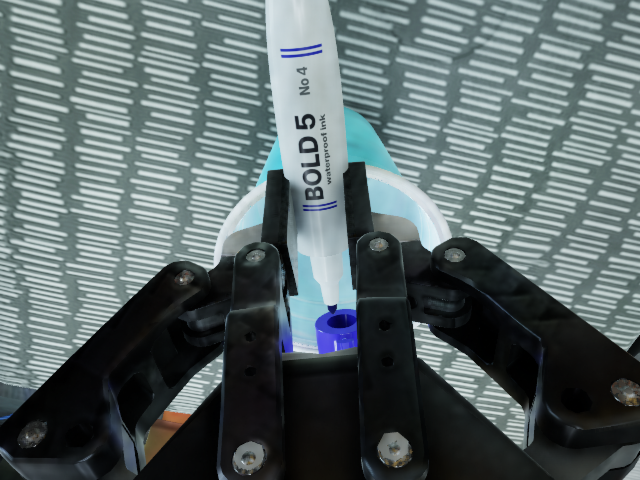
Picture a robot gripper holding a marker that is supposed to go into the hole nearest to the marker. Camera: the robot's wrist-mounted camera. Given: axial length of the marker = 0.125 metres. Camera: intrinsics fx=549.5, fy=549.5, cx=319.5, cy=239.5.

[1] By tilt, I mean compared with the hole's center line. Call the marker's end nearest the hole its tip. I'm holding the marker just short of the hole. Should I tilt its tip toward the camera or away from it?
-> Toward the camera.
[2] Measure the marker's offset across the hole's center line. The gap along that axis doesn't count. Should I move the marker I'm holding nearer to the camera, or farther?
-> I should move it farther.
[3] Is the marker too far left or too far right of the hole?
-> left
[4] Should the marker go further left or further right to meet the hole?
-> right
